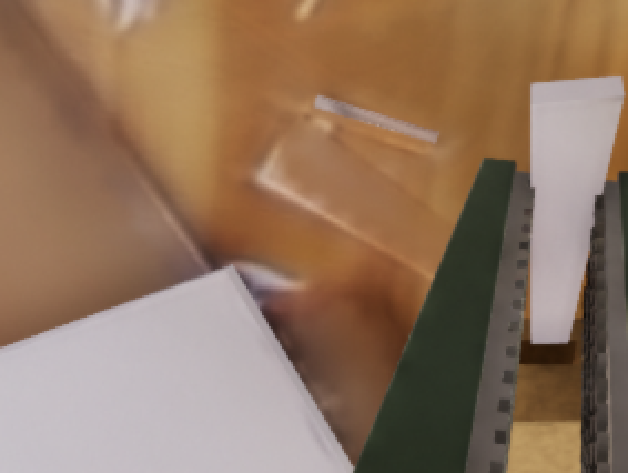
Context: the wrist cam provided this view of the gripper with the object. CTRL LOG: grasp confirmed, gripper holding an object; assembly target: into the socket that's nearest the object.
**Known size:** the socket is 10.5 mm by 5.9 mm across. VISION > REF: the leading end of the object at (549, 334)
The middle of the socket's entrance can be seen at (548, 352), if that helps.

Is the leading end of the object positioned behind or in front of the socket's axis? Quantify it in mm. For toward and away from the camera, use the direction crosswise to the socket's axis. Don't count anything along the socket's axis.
In front, 0.3 mm
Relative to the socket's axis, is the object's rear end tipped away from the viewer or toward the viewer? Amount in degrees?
Toward, 11 degrees
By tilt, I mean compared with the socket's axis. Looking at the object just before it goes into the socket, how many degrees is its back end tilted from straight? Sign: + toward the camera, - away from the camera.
+11°
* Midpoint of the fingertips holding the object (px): (559, 247)
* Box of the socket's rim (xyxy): [517, 340, 579, 365]
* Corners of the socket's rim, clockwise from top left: (517, 340), (576, 340), (579, 364), (518, 365)
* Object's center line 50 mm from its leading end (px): (570, 120)
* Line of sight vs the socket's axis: 44 degrees
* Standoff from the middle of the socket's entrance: 4.7 mm
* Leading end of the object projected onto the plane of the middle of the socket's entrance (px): (547, 353)
